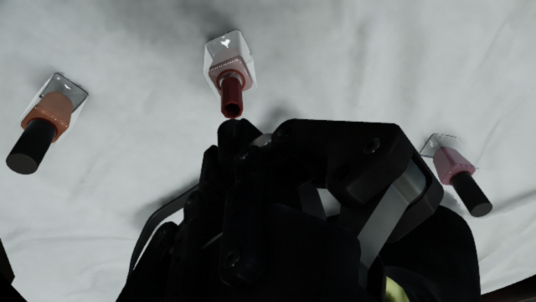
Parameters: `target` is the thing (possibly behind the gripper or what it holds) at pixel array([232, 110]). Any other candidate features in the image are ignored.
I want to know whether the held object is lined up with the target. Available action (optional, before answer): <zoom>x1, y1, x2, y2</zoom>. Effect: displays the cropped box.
<zoom>190, 80, 290, 180</zoom>
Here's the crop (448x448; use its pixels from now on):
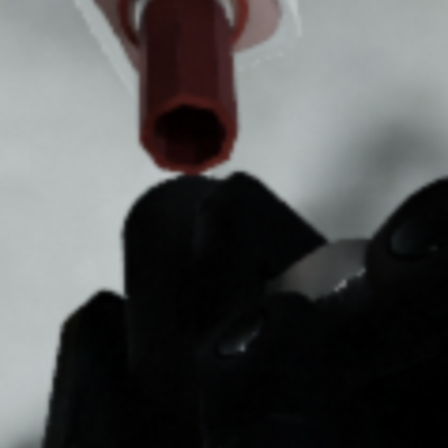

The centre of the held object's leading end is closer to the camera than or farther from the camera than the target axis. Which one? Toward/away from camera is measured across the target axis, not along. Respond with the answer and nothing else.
Farther

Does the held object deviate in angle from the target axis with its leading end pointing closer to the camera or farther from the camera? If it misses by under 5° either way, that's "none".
Farther

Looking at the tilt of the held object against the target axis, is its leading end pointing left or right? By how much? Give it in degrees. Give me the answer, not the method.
2° left

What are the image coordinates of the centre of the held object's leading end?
(192, 235)

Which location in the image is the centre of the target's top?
(189, 135)

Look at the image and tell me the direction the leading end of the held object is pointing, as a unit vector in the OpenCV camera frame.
[-0.14, -0.52, 0.84]

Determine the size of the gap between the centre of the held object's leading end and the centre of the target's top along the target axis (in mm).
17.6

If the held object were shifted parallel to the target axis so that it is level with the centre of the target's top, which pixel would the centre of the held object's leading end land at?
(188, 153)

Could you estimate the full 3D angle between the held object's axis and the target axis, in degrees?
8
